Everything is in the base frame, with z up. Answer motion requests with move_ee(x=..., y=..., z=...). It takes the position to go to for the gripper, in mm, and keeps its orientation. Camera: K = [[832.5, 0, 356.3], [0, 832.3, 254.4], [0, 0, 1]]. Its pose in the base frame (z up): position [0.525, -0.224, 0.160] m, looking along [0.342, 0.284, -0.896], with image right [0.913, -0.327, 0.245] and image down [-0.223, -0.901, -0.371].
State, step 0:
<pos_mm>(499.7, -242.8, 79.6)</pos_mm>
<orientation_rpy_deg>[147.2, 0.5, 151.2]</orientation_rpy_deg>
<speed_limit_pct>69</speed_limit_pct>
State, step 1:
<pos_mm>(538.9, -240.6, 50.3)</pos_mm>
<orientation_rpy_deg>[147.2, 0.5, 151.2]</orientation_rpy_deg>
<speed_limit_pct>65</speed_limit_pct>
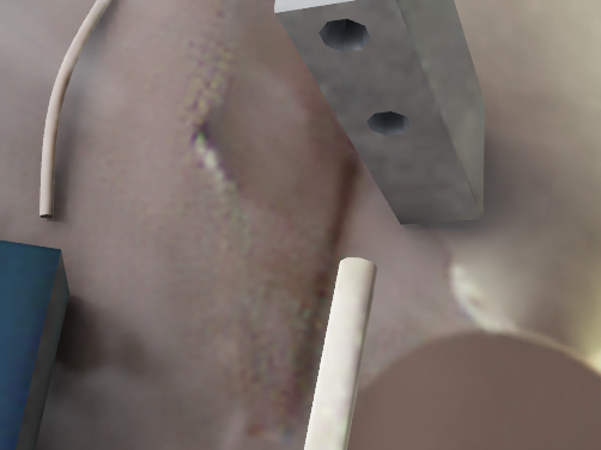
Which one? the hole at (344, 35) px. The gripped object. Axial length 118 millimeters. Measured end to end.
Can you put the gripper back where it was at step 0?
move_ee(x=499.7, y=-242.8, z=79.6)

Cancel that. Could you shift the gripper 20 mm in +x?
move_ee(x=558.9, y=-240.6, z=50.3)
